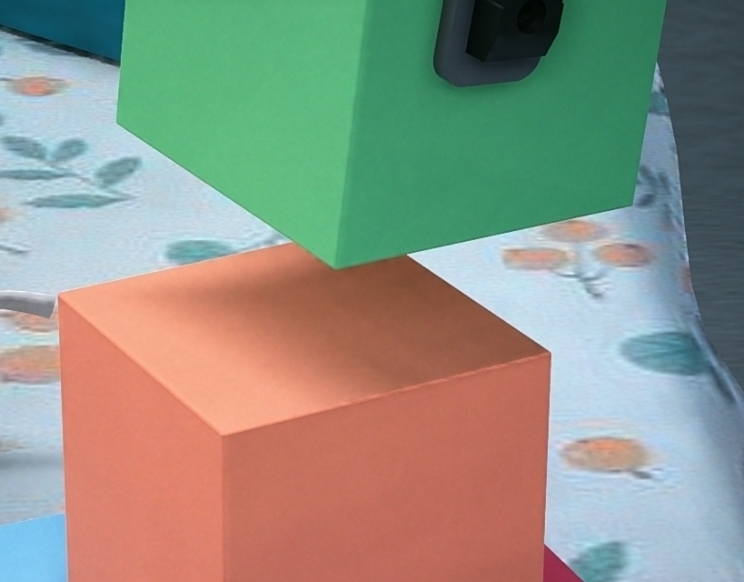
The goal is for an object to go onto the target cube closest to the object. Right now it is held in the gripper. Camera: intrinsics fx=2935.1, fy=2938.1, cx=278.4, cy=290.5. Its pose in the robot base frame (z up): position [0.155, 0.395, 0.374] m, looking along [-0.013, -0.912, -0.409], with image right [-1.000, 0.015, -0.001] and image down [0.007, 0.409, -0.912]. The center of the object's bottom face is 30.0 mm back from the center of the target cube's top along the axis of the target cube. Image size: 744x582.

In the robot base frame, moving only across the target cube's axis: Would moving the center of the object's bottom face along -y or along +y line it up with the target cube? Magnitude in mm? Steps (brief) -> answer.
Move right ≈ -13.5 mm, along [-1.00, 0.04, 0.00]
Move to the far side ≈ -5.3 mm, along [-0.04, -1.00, 0.00]
y: -13.5 × 0.04 + -5.3 × -1.0 = 4.8 mm
So: 4.8 mm +y
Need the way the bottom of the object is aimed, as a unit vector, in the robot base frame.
[0.10, -0.02, -0.99]
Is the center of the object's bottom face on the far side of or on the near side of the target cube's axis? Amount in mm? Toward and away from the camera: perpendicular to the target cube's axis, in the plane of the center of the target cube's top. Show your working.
Bottom at (371, 164), target cube at (298, 320)
Gap along the axis ≈ 30.0 mm
Pushed straight on, it lands at (369, 309)
Its miss has a component of 11.6 px to the far side
Scale that way ≈ 2.17 px/mm
Offset = 11.6 / 2.17 = 5.3 mm
So: 5.3 mm to the far side
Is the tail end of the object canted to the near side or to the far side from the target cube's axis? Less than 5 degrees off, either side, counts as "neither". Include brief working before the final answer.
If it were straight, the object would be seen about 68° from end-on
It's seen about 67° from end-on
Its tail end leans 68 - 67 = 1° to the near side, so its bottom points to the far side
So: neither
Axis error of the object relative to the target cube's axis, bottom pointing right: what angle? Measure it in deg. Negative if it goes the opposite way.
-6
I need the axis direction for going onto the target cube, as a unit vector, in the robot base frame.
[0.00, 0.00, -1.00]
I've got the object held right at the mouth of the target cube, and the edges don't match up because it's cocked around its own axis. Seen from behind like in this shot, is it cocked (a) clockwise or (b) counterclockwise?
b
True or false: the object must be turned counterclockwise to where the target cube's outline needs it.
False
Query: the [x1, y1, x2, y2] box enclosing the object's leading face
[114, 74, 634, 271]
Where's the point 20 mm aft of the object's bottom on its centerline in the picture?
(383, 65)
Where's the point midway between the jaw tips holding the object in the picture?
(355, 0)
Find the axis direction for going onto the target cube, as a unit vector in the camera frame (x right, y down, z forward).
[0.00, 0.91, 0.41]
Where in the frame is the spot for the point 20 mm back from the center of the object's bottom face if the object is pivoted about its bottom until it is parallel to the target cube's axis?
(372, 64)
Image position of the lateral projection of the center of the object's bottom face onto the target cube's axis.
(299, 174)
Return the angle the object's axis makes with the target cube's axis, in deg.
6
